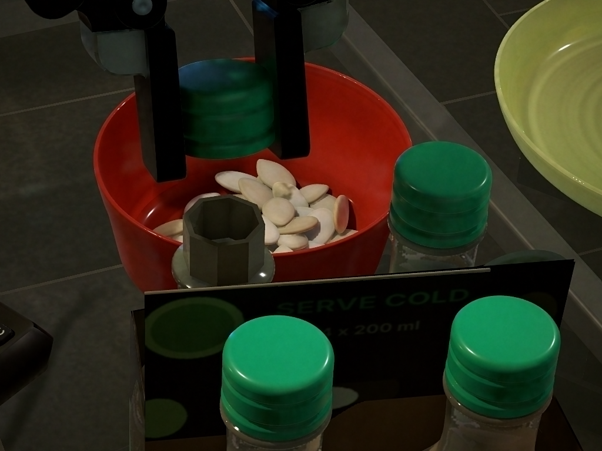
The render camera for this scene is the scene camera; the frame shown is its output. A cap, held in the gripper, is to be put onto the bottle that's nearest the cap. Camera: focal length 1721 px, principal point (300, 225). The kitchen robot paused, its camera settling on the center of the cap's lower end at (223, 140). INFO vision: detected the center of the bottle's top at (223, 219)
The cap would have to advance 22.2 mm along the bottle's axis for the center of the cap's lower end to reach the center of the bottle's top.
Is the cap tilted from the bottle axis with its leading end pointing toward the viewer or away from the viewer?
toward
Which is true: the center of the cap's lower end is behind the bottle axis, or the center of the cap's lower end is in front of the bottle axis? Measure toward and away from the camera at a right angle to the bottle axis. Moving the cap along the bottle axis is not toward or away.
behind
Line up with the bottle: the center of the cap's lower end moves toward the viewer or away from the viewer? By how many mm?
3.8 mm toward
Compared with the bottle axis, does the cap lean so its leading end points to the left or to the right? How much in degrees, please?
5° right
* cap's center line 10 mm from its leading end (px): (220, 102)
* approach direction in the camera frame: [-0.04, 0.76, 0.64]
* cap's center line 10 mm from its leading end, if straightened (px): (223, 107)
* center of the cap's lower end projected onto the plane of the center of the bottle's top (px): (222, 209)
